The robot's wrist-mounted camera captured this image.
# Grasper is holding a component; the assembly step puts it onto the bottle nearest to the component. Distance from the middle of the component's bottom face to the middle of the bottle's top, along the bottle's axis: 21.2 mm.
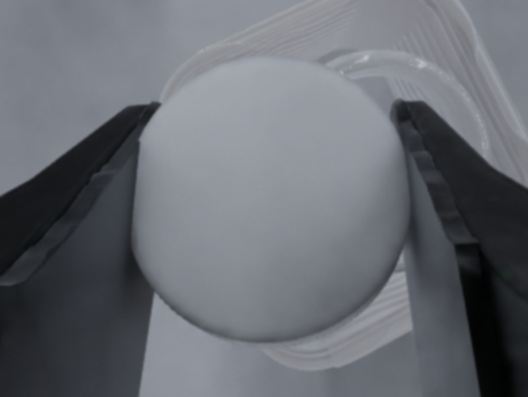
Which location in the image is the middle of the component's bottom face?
(273, 205)

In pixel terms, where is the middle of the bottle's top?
(391, 158)

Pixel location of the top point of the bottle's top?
(390, 55)

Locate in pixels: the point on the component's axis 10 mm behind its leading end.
(269, 192)

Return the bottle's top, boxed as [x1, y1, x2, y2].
[287, 55, 492, 264]

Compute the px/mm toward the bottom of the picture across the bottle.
5.9

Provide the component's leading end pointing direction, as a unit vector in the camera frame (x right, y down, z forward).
[-0.02, 0.36, 0.93]

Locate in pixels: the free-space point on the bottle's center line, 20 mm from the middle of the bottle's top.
(408, 156)

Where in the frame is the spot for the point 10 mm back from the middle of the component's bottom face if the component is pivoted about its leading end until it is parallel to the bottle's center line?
(274, 208)

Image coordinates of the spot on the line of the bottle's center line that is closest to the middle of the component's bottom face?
(409, 155)

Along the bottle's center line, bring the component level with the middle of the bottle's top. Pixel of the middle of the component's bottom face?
(272, 201)

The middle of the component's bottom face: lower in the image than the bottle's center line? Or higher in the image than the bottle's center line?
lower

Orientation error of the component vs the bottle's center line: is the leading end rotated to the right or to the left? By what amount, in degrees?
right, 4 degrees

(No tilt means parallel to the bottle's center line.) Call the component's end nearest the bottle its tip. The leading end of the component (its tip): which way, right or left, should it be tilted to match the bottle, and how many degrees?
Left, 4°

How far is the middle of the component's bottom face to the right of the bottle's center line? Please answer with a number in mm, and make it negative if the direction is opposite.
-20.1

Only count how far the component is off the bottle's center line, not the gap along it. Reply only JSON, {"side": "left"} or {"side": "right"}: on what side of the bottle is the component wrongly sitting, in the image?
{"side": "left"}

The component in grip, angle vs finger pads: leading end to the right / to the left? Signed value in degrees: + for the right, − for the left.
0

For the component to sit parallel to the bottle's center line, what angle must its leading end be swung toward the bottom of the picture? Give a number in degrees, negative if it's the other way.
-12
